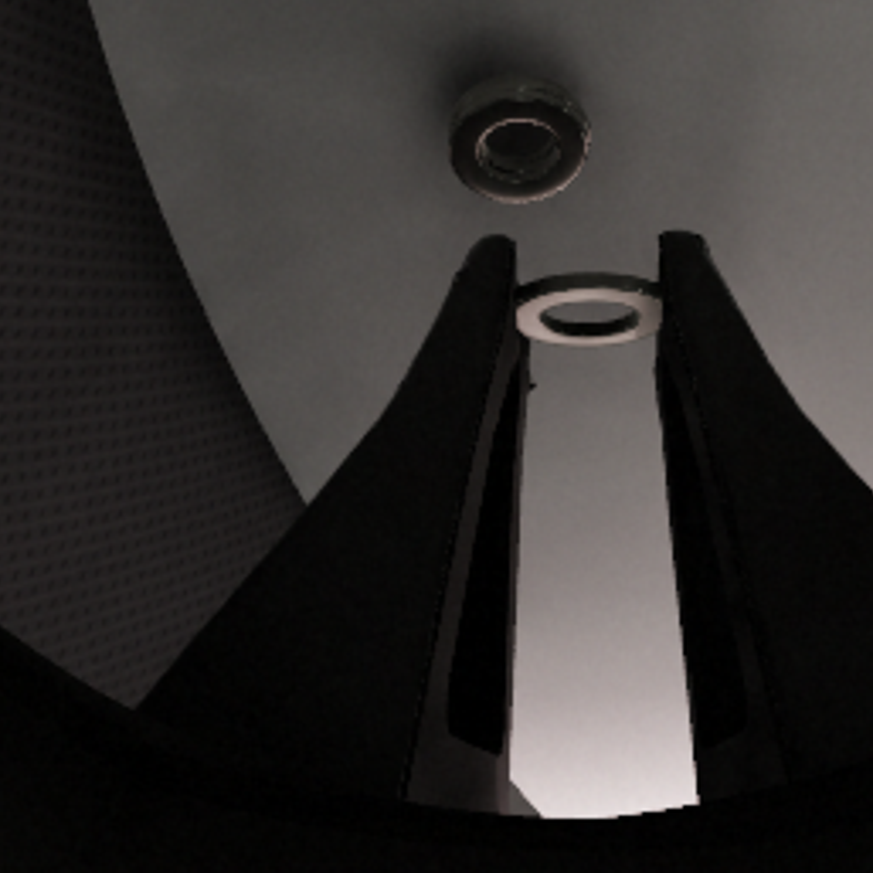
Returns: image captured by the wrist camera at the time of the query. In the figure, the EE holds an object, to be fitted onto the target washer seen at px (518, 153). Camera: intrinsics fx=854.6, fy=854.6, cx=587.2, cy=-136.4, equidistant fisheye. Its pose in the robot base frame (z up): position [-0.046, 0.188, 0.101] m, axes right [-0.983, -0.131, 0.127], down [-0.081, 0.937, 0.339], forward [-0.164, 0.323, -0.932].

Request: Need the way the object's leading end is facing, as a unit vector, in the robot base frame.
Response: [-0.06, -0.31, -0.95]

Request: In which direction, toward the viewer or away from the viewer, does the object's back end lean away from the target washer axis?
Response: Away

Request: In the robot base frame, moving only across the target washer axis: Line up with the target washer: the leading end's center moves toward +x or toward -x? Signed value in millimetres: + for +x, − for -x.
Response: 6.5

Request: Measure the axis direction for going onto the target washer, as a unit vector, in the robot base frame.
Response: [0.00, 0.00, -1.00]

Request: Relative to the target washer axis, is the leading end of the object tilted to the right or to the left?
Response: Right

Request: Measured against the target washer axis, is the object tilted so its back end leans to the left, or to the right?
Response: Left

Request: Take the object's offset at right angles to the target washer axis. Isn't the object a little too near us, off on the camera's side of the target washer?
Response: No

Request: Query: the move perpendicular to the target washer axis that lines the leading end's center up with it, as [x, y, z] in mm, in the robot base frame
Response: [6.5, -1.0, 0.0]
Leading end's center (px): [588, 305]
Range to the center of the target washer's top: 12.1 cm
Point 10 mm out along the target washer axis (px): [523, 201]
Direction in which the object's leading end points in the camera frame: [-0.02, -0.61, 0.79]

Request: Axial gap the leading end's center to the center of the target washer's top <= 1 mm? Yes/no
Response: No
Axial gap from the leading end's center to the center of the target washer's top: 27.5 mm
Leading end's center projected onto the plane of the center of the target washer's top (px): [563, 160]
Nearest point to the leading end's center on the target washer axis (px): [533, 300]
